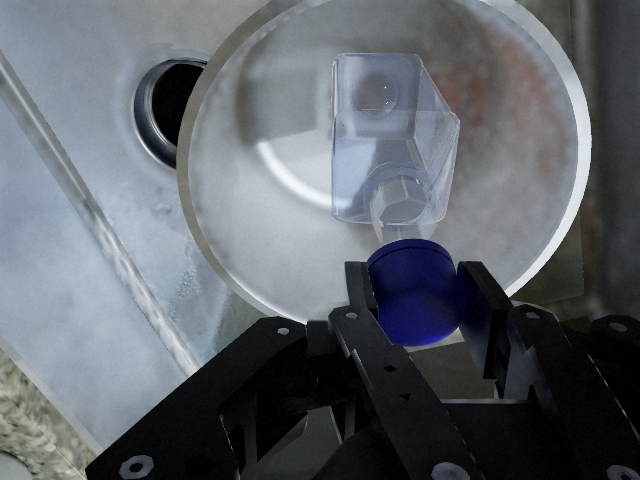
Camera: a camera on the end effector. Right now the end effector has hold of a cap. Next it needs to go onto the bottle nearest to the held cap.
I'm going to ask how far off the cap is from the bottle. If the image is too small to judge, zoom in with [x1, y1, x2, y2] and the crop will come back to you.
[260, 160, 490, 390]
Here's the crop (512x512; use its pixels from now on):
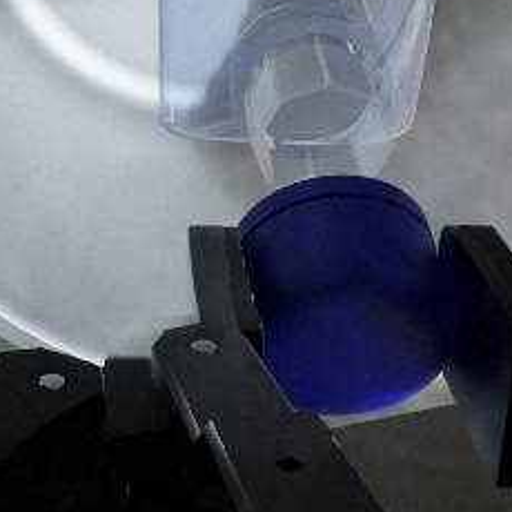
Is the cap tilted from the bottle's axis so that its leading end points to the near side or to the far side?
Near side
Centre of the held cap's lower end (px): (329, 250)
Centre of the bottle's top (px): (323, 144)
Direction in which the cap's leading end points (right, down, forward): [-0.01, -0.66, 0.76]
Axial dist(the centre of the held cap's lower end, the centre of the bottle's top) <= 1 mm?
No
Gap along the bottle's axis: 32.1 mm
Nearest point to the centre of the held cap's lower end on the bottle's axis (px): (348, 249)
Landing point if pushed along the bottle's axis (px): (306, 145)
